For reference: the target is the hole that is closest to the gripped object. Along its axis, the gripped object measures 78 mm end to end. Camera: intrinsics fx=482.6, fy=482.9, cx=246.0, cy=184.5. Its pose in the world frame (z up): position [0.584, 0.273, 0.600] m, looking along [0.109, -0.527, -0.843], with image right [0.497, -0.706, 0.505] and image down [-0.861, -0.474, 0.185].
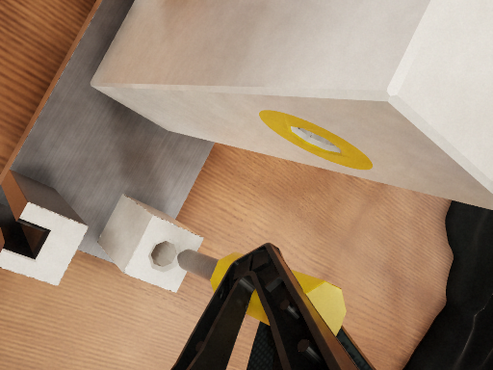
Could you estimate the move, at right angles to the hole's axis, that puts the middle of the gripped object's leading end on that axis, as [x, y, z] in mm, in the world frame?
[-2.3, 5.6, 0.0]

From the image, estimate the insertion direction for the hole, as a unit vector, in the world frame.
[0.00, 0.00, -1.00]

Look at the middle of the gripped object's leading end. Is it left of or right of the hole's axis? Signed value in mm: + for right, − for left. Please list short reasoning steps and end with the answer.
Leading end at (181, 257), hole at (165, 255)
Gap along the axis ≈ 1.7 mm
Pushed straight in, it lands at (179, 255)
Its miss has a component of 14.7 px right
Scale that way ≈ 2.49 px/mm
Offset = 14.7 / 2.49 = 5.9 mm
Final answer: 5.9

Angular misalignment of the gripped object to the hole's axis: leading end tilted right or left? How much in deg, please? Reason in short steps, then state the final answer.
Leading end at (181, 257)
50 mm back along its center line: (257, 288)
If it were straight, that would be at (247, 309)
The difference has a component of 11.4 px right
At about 2.97 px/mm, that's 11.4 / 2.97 = 3.8 mm
Its tail end leans asin(3.8 / 50) = 4° that way, so its leading end points left
Final answer: Left, 4°

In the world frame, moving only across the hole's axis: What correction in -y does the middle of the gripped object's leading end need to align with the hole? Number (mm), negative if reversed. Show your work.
Move right ≈ -5.9 mm, along [0.58, -0.82, 0.00]
Move down in the image ≈ -1.4 mm, along [-0.82, -0.58, 0.00]
y: -5.9 × -0.82 + -1.4 × -0.58 = 5.6 mm
Final answer: -5.6

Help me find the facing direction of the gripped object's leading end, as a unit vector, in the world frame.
[-0.14, 0.00, -0.99]

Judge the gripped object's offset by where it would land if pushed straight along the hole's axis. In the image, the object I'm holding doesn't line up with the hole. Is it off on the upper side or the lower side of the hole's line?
lower

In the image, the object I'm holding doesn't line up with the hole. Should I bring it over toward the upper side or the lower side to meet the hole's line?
upper

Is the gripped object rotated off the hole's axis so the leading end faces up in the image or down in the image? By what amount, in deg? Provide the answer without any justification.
Down, 7°
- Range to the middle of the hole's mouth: 18.8 cm
